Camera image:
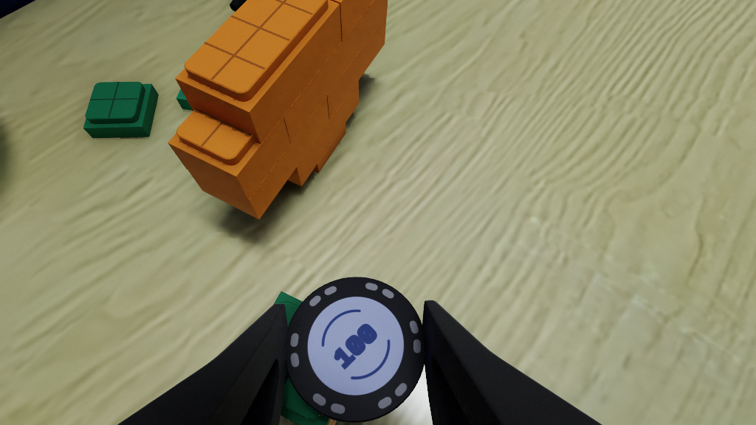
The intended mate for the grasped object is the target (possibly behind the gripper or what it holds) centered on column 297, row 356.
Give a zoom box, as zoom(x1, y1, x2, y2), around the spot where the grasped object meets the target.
zoom(200, 45, 580, 425)
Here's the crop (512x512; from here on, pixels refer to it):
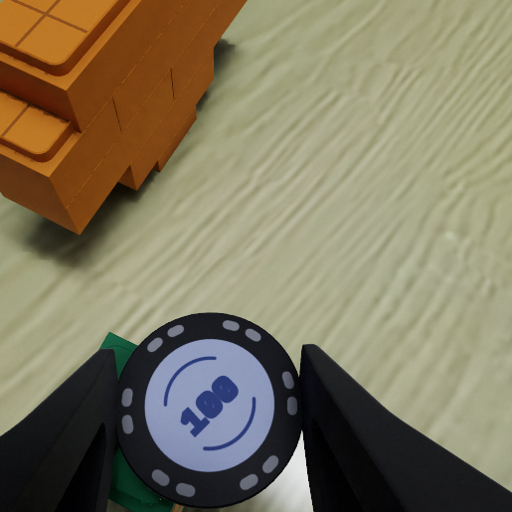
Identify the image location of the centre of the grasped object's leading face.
(209, 405)
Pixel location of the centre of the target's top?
(130, 420)
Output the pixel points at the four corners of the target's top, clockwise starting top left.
(109, 339), (212, 389), (155, 511), (44, 451)
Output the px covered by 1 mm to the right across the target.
4.6
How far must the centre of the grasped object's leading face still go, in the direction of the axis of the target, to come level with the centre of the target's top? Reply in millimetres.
Hard to tell from nearly end-on: roughly 1 to 15 mm. A look from the side would help.
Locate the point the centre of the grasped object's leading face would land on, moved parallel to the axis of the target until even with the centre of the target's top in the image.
(209, 407)
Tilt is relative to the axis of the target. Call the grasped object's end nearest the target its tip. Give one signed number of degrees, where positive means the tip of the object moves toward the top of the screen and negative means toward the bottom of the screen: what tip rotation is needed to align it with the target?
5
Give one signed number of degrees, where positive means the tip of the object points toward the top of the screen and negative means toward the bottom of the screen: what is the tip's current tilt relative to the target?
-5
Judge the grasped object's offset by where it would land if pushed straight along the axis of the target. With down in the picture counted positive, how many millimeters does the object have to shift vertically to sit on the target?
3 mm
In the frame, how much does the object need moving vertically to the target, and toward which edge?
3 mm, toward the bottom edge
